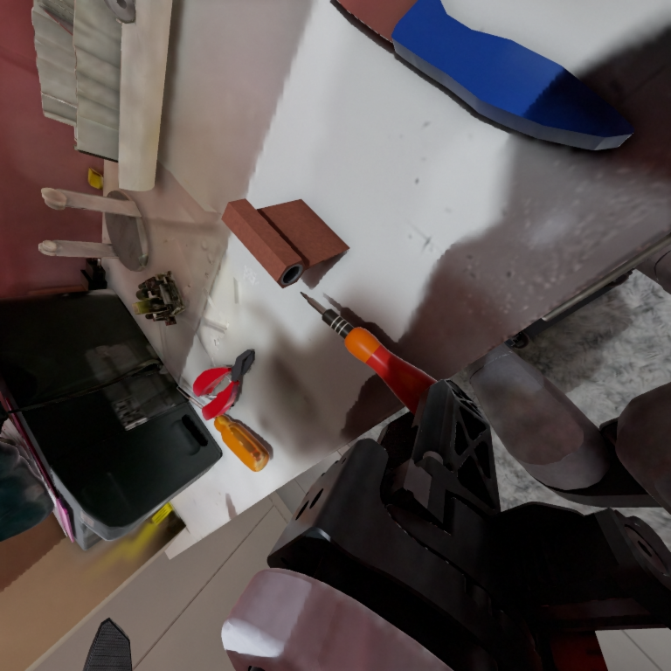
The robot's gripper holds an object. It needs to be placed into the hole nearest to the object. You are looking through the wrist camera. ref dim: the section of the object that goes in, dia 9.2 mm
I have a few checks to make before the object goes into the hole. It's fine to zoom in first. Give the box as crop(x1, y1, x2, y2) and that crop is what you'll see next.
crop(250, 250, 350, 350)
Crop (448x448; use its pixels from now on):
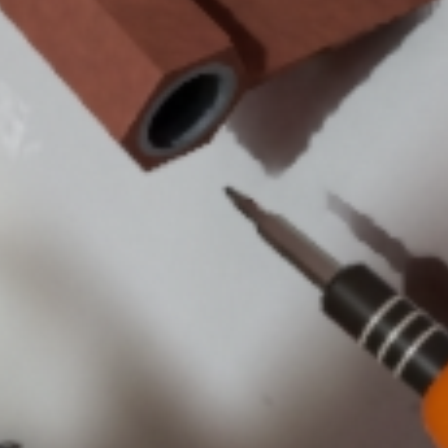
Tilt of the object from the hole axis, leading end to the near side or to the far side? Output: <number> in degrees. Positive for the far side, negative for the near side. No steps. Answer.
2
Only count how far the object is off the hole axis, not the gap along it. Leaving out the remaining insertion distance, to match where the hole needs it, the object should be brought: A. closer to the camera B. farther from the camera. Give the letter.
A
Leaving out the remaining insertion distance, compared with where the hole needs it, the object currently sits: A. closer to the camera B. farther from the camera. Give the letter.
B
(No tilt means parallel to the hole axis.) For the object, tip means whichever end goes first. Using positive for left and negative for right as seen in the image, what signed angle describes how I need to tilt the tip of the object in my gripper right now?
-8°
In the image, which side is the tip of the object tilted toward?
Left
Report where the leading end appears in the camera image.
(225, 188)
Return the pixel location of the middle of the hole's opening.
(188, 111)
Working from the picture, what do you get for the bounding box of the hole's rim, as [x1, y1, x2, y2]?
[147, 72, 227, 148]
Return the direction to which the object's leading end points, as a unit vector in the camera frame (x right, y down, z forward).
[-0.74, -0.64, 0.21]
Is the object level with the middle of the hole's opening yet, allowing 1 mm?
No
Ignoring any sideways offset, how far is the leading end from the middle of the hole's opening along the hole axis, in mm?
7.2 mm
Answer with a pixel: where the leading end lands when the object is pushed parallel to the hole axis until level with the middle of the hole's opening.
(193, 152)
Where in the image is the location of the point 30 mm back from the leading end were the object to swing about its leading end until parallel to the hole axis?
(361, 341)
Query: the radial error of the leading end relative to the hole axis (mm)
10.6 mm
